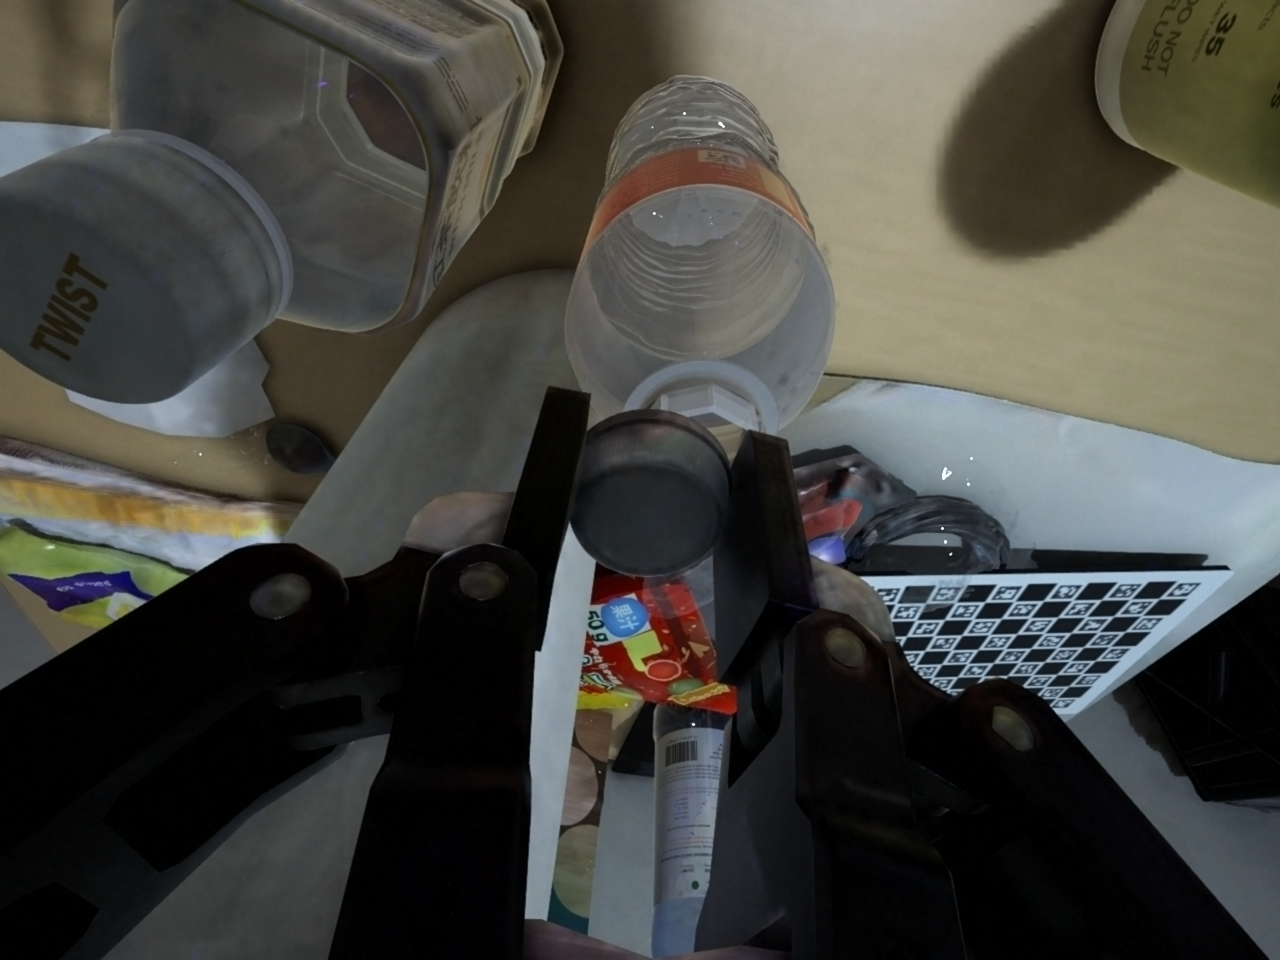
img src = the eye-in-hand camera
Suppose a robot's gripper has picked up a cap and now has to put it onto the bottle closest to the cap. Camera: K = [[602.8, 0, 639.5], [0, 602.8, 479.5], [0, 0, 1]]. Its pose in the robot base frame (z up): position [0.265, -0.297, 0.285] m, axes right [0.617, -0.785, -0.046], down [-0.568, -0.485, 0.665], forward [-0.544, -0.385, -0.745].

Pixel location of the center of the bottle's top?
(700, 459)
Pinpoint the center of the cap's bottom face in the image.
(648, 481)
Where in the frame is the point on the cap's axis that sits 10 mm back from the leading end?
(647, 517)
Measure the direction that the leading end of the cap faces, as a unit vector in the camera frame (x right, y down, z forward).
[0.03, -0.60, 0.80]
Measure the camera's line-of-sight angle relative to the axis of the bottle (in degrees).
40°
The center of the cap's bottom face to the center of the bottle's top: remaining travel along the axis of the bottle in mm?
6 mm
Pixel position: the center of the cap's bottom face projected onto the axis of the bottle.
(701, 483)
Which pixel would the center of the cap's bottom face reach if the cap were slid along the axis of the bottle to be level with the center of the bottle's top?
(649, 458)
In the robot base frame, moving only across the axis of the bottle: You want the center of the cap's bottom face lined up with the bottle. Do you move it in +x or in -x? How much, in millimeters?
+x, 6 mm
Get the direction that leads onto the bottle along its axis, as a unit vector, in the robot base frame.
[0.00, 0.00, -1.00]
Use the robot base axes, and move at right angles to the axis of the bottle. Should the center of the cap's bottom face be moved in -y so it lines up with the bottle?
yes
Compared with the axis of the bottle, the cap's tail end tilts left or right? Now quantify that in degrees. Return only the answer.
right, 1°
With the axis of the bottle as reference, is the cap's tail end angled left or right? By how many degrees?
right, 1°
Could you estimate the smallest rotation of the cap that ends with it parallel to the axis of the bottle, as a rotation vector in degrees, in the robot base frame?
[2, -4, 0]
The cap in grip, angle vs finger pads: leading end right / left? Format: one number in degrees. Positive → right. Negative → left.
0
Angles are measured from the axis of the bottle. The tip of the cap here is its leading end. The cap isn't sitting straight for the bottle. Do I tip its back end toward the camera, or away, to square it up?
Away
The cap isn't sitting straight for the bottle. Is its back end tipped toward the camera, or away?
Toward
